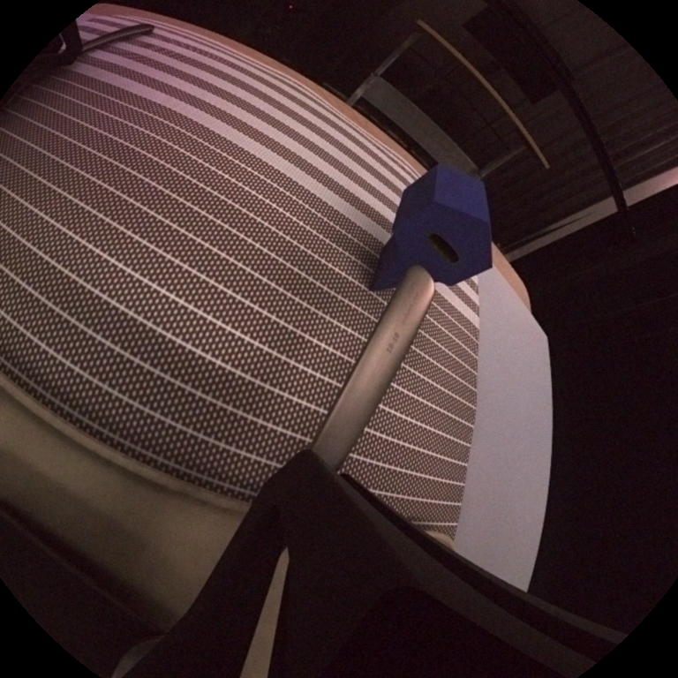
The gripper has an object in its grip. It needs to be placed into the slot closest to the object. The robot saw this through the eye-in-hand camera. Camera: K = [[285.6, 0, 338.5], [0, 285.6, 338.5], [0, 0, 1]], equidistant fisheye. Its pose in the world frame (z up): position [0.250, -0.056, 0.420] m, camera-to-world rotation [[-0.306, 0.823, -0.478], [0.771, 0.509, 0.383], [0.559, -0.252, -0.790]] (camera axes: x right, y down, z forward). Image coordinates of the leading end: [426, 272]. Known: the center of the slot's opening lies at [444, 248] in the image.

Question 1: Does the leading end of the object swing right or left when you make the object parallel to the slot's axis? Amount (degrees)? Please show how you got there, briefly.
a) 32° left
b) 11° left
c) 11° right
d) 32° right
Leading end at [426, 272]
50 mm back along its center line: [361, 392]
If it were straight, that would be at [397, 411]
The difference has a component of 38.4 px left
At about 3.97 px/mm, that's 38.4 / 3.97 = 9.7 mm
Its back end leans asin(9.7 / 50) = 11° that way, so its leading end points right
=> b
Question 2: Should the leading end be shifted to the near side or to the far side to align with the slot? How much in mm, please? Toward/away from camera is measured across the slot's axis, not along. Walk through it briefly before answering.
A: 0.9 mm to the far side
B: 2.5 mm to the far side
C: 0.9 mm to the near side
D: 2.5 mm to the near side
Leading end at [426, 272], slot at [444, 248]
Gap along the axis ≈ 17.8 mm
Pushed straight in, it lands at [431, 241]
Its miss has a component of 4.9 px to the near side
Scale that way ≈ 1.98 px/mm
Offset = 4.9 / 1.98 = 2.5 mm
=> B
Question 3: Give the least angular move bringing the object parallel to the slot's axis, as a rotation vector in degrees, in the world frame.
[0, -4, 11]
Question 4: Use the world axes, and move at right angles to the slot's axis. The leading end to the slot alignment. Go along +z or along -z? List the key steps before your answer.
Move right ≈ 5.4 mm, along [0.00, 0.71, 0.71]
Move to the far side ≈ 2.5 mm, along [0.00, 0.71, -0.71]
z: 5.4 × 0.71 + 2.5 × -0.71 = 2.1 mm
=> +z
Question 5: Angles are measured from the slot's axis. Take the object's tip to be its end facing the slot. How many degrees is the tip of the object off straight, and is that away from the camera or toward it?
5°, away from the camera
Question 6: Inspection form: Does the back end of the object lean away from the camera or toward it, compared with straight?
The back end leans 5° toward the camera.
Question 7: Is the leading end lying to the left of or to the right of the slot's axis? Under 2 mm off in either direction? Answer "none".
left
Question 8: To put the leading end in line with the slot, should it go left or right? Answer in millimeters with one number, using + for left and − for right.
-5.4
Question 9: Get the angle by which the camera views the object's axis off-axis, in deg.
41°
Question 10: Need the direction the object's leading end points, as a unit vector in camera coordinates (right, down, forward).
[0.49, -0.72, 0.48]
